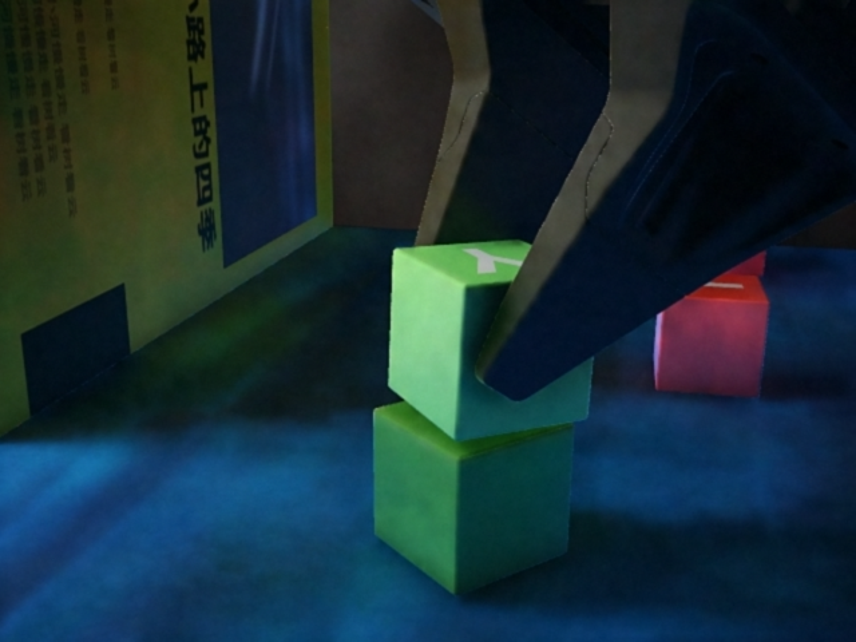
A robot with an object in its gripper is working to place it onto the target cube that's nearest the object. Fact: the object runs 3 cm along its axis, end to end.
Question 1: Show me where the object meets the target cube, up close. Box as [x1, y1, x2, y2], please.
[320, 170, 690, 540]
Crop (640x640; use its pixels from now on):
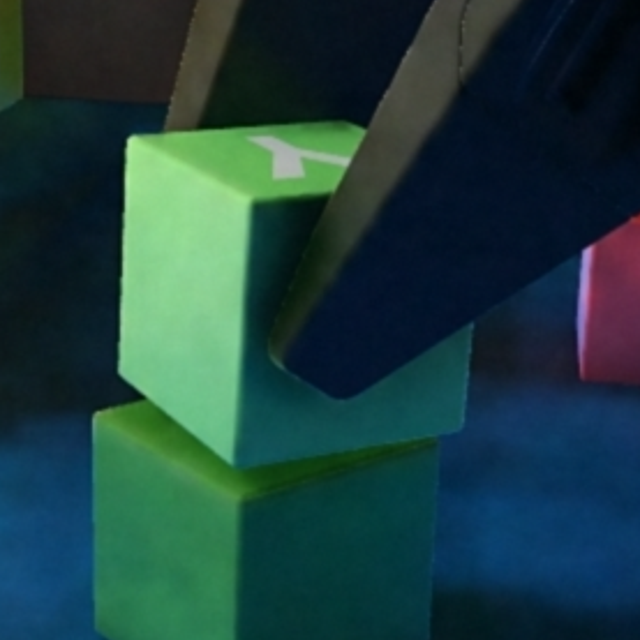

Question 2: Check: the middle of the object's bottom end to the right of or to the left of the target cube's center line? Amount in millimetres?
right, 2.4 mm

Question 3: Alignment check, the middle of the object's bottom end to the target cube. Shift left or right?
left

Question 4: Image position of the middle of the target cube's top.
[264, 422]

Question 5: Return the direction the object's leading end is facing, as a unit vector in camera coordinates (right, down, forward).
[-0.04, 0.95, 0.30]

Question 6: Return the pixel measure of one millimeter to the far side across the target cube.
3.3

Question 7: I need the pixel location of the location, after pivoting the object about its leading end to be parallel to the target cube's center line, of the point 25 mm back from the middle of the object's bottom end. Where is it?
[291, 197]

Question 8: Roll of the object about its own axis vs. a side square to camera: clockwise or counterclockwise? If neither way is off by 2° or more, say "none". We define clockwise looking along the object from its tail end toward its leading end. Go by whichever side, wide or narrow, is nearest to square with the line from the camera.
counterclockwise

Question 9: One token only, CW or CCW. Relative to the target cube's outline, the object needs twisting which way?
CCW

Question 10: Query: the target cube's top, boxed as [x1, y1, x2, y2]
[89, 360, 445, 499]

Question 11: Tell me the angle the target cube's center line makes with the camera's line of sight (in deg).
67.2°

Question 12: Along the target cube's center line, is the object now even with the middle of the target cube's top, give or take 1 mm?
no

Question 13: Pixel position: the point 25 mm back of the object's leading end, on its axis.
[299, 197]

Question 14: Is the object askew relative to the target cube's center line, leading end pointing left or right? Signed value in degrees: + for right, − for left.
-2.0

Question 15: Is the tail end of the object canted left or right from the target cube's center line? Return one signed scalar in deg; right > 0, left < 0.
2.0

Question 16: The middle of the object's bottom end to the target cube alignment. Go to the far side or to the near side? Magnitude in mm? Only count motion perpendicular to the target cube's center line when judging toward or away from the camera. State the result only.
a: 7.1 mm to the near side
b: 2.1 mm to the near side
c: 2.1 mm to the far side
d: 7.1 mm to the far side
c

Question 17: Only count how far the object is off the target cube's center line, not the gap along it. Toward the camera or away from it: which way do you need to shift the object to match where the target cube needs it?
Away

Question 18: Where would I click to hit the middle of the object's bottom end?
[285, 403]

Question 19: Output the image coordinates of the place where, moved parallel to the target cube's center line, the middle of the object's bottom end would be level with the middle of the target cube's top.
[284, 430]
